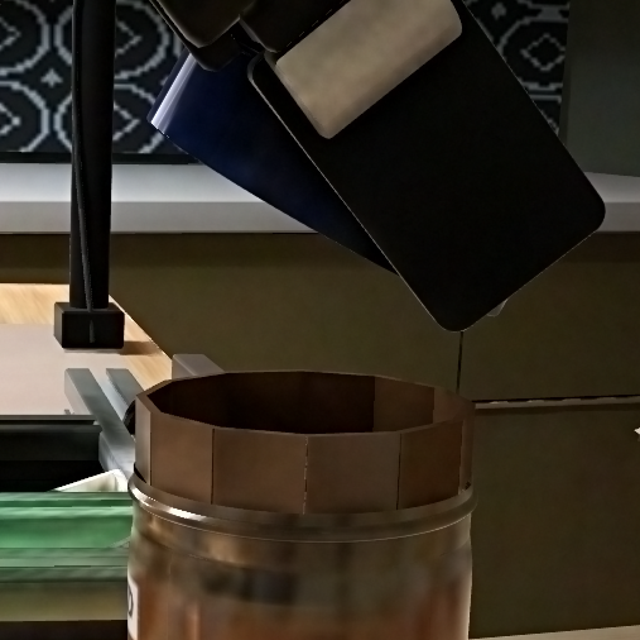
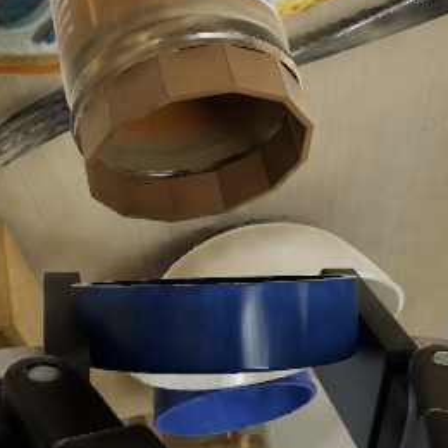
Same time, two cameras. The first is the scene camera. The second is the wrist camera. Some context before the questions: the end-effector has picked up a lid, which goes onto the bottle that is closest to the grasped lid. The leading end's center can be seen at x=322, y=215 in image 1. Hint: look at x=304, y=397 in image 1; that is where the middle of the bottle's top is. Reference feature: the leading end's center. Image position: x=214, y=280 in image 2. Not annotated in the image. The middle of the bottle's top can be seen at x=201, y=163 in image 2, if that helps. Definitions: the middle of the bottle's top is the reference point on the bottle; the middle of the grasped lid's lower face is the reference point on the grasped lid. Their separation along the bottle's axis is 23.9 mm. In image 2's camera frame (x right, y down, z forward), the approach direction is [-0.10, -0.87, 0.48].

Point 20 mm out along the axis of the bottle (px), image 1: x=312, y=245
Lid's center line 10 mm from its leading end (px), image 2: x=215, y=336
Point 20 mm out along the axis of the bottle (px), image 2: x=223, y=257
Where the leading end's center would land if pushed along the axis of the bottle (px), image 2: x=188, y=166
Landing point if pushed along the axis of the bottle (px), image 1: x=312, y=400
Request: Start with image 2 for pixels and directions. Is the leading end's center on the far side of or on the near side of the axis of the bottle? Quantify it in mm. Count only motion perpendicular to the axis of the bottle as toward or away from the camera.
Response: 0.1 mm to the far side
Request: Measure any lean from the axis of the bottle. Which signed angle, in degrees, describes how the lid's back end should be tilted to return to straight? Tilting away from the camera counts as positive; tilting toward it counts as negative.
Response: -25°
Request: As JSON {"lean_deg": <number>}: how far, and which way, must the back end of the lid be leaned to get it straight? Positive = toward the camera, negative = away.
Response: {"lean_deg": 25}
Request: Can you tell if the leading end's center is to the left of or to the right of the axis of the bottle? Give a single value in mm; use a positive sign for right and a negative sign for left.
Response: -2.5
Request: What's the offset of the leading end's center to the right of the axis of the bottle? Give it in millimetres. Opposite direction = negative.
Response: -2.5
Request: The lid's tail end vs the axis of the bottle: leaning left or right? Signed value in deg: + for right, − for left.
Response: -11
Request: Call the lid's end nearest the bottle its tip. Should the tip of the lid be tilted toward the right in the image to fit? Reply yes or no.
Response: no
